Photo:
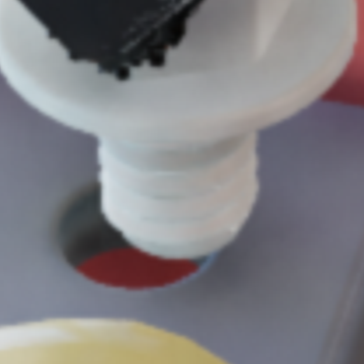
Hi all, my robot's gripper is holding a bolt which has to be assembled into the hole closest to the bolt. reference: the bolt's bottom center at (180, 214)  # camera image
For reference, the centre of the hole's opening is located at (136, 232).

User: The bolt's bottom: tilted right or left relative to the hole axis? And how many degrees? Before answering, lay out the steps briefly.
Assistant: Bottom at (180, 214)
20 mm back along its center line: (174, 54)
If it were straight, that would be at (177, 55)
The difference has a component of 2.3 px left
At about 10.66 px/mm, that's 2.3 / 10.66 = 0.2 mm
Its top leans asin(0.2 / 20) = 1° that way, so its bottom points right
So: right, 1°

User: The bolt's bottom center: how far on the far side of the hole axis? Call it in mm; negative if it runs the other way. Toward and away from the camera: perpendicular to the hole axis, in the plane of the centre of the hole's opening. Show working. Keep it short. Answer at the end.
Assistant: Bottom at (180, 214), hole at (136, 232)
Gap along the axis ≈ 3.6 mm
Pushed straight in, it lands at (181, 241)
Its miss has a component of 10.0 px towards the camera
Scale that way ≈ 6.81 px/mm
Offset = 10.0 / 6.81 = 1.5 mm
So: -1.5

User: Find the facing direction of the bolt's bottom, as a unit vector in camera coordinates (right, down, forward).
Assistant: [0.09, 0.80, 0.59]

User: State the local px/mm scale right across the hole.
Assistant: 10.1
